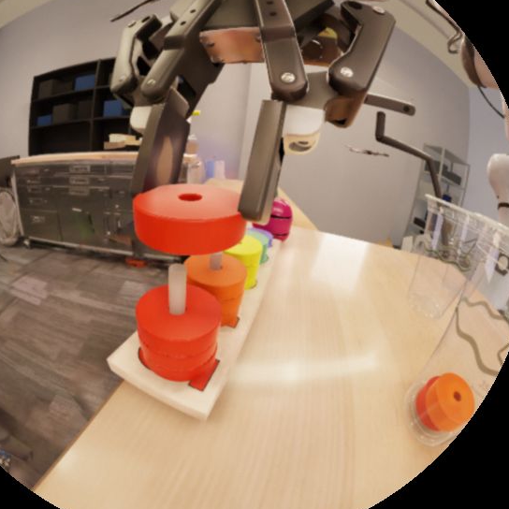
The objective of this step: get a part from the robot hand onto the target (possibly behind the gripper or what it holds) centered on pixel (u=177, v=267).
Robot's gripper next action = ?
Swing the part's back end 2 degrees to the right and 4 degrees further from the camera, pivoting on its leading end. Move the part 4 mm to the left and 2 mm further from the camera. Then slide it straight on.
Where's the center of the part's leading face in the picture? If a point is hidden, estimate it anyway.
(190, 226)
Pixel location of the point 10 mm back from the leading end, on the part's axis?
(191, 198)
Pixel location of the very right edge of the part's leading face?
(244, 227)
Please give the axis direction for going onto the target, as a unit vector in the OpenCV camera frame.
[-0.10, 0.93, 0.36]
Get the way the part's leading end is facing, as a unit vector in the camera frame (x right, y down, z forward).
[-0.06, 0.90, 0.43]
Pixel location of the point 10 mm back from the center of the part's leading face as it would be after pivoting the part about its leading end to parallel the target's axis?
(192, 197)
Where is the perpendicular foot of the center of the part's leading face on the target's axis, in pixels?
(179, 224)
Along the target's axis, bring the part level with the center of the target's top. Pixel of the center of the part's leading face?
(188, 270)
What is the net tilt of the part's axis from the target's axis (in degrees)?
5 degrees
